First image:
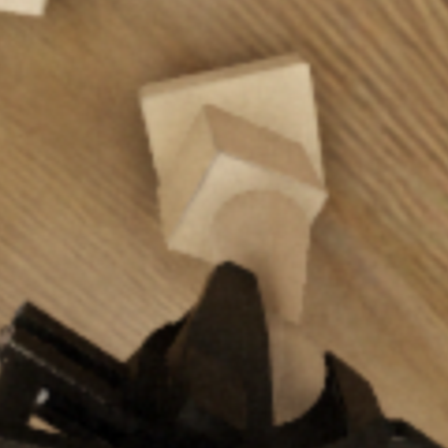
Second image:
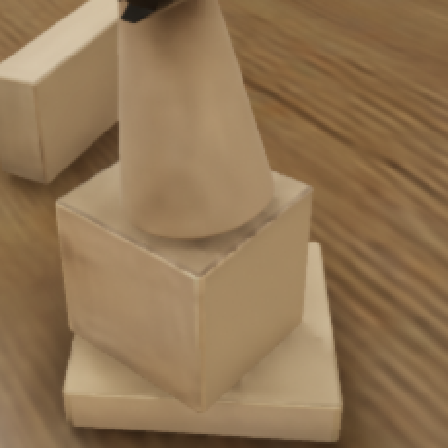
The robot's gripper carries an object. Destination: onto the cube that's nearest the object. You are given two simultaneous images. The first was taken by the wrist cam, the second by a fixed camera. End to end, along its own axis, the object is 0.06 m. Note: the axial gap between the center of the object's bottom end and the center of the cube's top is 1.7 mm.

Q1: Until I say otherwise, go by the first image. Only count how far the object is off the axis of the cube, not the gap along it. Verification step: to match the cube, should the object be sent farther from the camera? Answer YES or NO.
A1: NO
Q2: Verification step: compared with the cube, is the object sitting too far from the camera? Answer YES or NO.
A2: YES
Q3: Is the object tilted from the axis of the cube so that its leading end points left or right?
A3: right
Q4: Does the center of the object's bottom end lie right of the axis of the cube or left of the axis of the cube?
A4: right
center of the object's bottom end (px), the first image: (259, 232)
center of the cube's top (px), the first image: (247, 222)
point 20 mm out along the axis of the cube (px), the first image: (260, 267)
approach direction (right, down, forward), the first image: [-0.02, -0.49, 0.87]
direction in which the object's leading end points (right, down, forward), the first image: [0.09, -0.50, 0.86]
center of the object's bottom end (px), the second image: (195, 193)
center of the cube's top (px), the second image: (181, 193)
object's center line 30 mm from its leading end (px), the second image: (169, 21)
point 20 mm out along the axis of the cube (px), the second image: (178, 85)
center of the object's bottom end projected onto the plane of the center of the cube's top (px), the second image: (195, 202)
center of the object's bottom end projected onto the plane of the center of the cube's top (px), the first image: (258, 228)
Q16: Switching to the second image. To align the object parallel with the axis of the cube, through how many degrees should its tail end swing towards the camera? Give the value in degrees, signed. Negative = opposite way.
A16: 1
